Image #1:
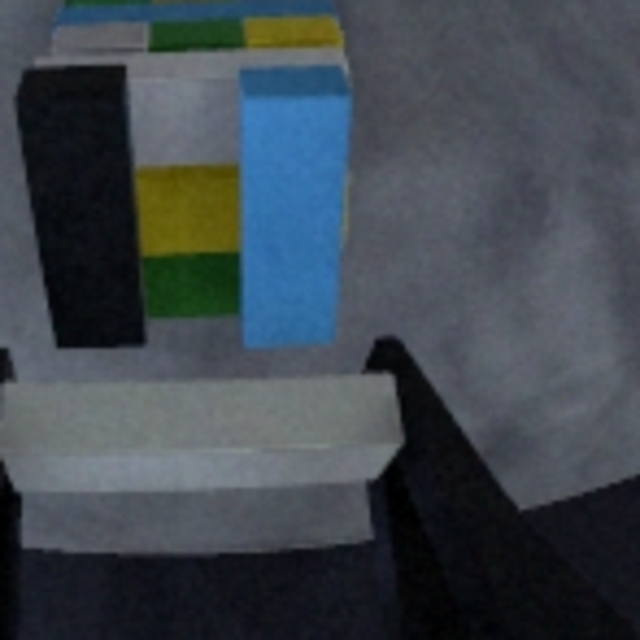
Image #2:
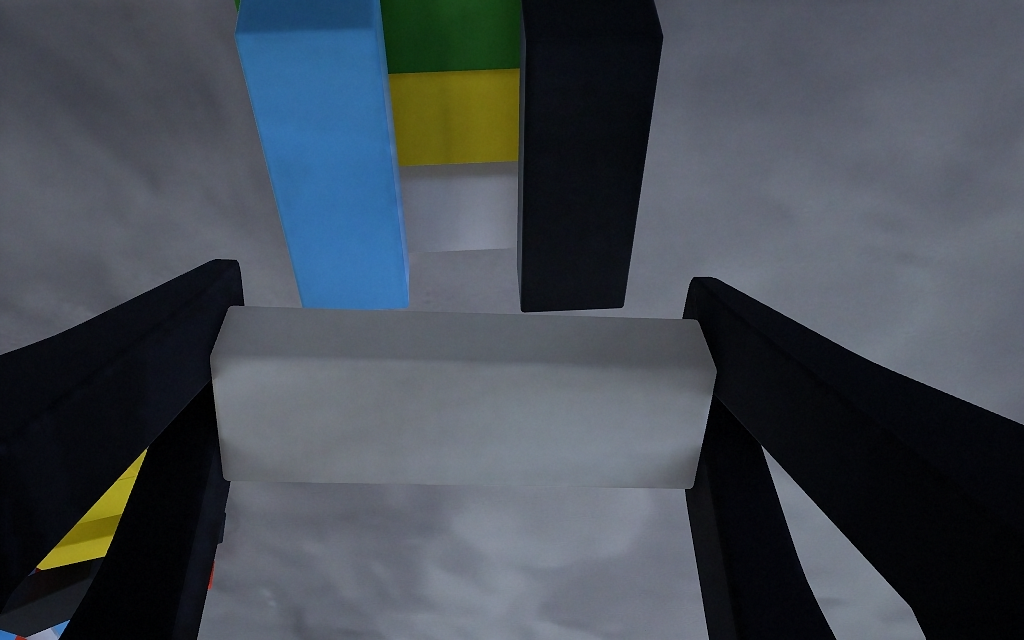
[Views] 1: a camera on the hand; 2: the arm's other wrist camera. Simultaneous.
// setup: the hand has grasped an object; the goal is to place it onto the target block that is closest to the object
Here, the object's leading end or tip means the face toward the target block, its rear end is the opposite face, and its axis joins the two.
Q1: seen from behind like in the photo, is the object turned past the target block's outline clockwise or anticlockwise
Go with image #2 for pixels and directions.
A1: clockwise

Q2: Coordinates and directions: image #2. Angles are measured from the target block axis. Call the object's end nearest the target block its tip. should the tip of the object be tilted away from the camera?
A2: no

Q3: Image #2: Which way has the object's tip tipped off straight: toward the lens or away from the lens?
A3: Away from the lens, by 20°.

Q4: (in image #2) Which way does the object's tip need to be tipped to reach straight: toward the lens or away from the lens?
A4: Toward the lens, by 20°.
